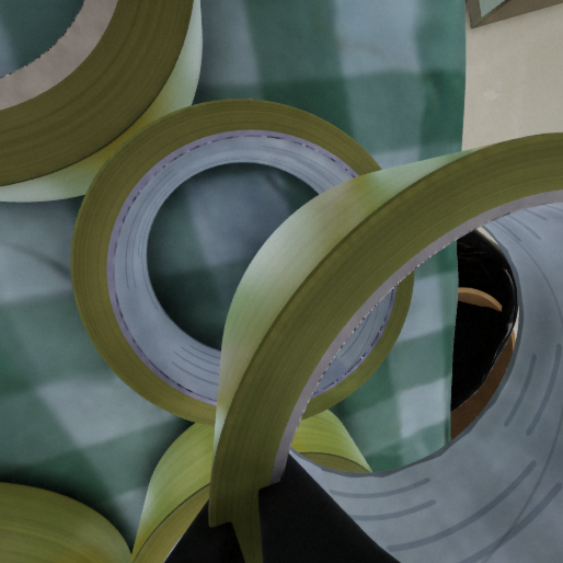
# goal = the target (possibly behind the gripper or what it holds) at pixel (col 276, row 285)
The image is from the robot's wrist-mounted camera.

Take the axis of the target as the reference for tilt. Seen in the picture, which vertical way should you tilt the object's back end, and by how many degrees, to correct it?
Up, 2°
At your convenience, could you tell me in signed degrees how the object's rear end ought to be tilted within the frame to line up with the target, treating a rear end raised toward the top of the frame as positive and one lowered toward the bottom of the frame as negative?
+2°
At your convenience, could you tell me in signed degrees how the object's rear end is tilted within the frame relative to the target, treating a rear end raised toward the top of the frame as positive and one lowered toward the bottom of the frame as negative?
-2°
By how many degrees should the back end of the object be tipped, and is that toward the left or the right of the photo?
3°, toward the right.
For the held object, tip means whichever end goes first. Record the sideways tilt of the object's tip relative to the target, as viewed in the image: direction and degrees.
Right, 3°
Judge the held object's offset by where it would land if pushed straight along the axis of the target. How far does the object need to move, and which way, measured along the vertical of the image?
16.7 mm toward the top
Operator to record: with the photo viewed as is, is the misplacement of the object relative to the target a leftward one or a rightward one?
Rightward
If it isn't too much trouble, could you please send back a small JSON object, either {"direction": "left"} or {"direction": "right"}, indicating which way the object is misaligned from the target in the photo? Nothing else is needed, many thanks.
{"direction": "right"}
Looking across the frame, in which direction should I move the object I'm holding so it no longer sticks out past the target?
To the left.
